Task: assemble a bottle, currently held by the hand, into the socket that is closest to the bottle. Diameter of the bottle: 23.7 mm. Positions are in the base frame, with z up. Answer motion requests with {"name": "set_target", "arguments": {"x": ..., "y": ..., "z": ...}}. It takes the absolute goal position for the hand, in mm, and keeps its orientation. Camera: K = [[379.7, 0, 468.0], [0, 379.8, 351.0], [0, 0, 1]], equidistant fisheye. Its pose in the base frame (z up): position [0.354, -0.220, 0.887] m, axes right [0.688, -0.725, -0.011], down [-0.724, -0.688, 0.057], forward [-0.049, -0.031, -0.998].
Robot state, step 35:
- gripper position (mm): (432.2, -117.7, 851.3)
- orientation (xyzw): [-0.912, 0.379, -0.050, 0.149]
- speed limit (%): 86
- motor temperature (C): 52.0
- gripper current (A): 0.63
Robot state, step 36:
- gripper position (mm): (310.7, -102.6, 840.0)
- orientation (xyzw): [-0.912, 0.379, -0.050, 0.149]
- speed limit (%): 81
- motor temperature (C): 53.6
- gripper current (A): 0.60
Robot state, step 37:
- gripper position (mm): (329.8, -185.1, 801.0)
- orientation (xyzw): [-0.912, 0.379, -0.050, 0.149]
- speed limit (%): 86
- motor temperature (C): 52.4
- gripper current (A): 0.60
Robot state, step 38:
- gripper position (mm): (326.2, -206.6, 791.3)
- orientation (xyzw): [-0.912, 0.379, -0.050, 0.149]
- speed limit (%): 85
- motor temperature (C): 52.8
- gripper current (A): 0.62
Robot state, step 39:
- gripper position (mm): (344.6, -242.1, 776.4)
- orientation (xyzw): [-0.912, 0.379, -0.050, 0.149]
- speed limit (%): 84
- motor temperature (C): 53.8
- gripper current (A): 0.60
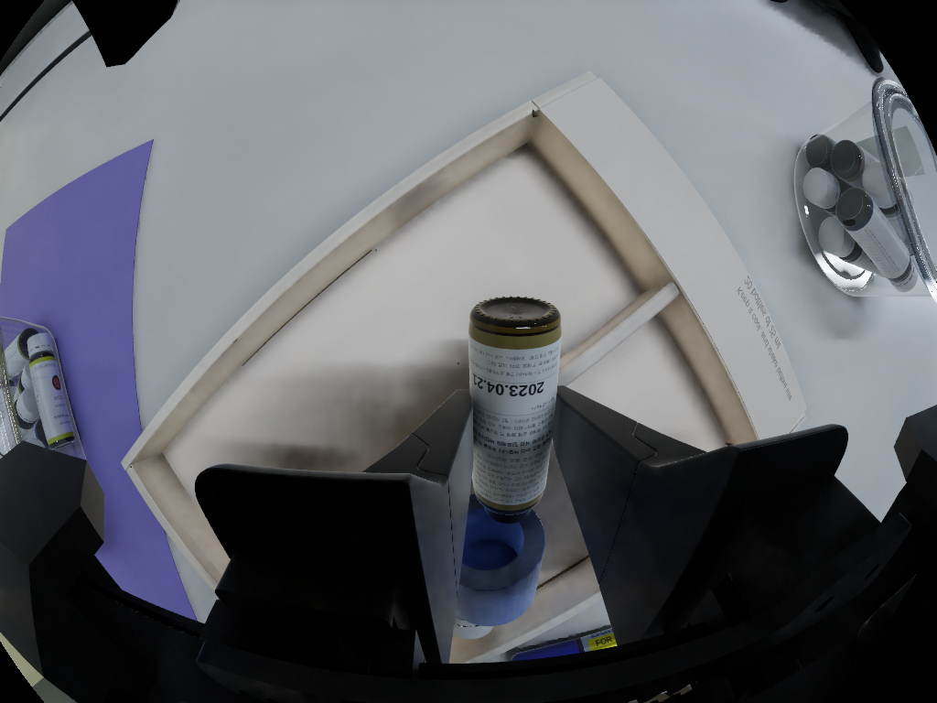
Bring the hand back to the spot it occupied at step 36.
{"name": "set_target", "arguments": {"x": 310.7, "y": -102.6, "z": 840.0}}
